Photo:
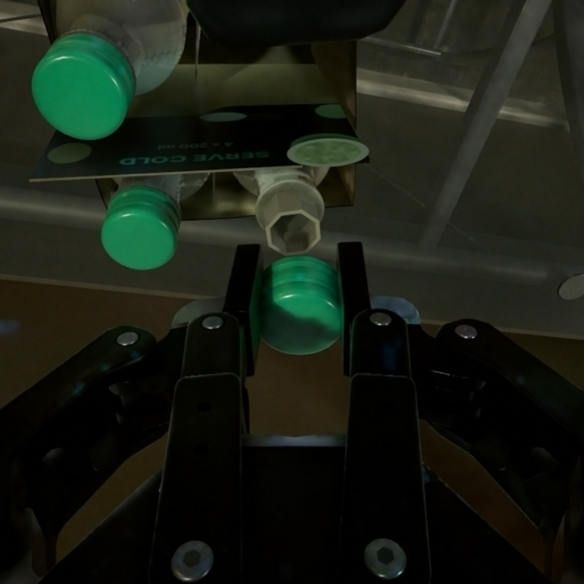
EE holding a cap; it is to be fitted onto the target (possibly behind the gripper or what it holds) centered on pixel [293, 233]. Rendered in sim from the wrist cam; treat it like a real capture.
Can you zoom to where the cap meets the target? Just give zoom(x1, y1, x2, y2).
zoom(230, 180, 430, 380)
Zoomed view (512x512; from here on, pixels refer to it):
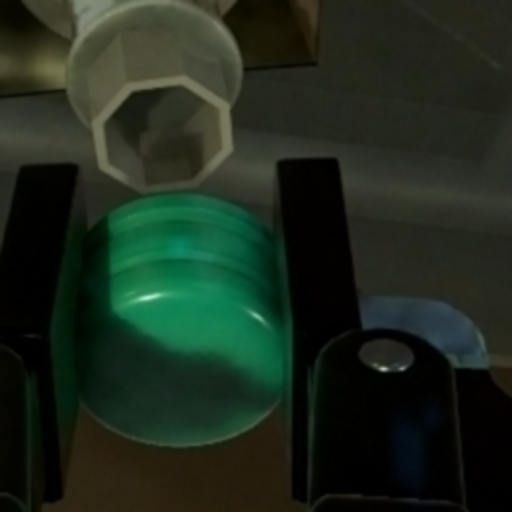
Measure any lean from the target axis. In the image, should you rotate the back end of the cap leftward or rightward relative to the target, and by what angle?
Rightward, 6°
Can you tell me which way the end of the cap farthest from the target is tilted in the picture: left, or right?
Left
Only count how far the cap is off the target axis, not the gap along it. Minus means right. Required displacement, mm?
-0.7 mm
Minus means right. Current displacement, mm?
0.7 mm
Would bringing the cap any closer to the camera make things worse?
Yes
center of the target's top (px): (163, 136)
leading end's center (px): (179, 276)
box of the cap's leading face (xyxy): [71, 191, 286, 353]
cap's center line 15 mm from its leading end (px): (179, 365)
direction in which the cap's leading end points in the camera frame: [0.01, -0.66, 0.75]
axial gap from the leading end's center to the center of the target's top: 33.0 mm
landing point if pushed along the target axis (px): (155, 119)
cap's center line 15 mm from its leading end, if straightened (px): (192, 365)
